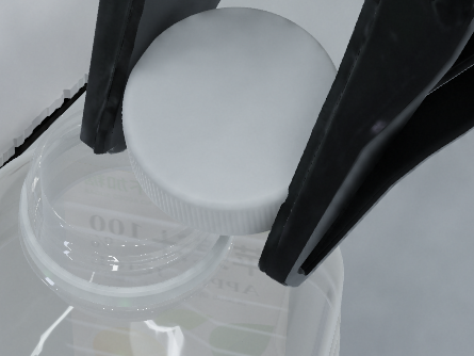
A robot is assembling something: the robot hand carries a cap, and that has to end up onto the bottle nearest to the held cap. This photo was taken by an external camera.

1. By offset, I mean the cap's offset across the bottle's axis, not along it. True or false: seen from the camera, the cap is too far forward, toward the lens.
True

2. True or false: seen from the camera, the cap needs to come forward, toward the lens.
False

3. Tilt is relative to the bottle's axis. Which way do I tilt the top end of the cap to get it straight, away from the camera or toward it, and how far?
Away from the camera, 12 degrees

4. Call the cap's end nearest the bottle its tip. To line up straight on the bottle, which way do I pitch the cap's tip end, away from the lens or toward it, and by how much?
Toward the lens, 12°

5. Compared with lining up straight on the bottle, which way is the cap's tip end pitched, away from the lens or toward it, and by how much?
Away from the lens, 12°

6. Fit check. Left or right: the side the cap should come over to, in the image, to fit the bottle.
Left

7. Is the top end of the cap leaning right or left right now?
Left

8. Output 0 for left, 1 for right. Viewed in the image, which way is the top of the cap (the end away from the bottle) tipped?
0

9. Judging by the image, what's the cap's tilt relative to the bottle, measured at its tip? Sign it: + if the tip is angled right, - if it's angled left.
5°
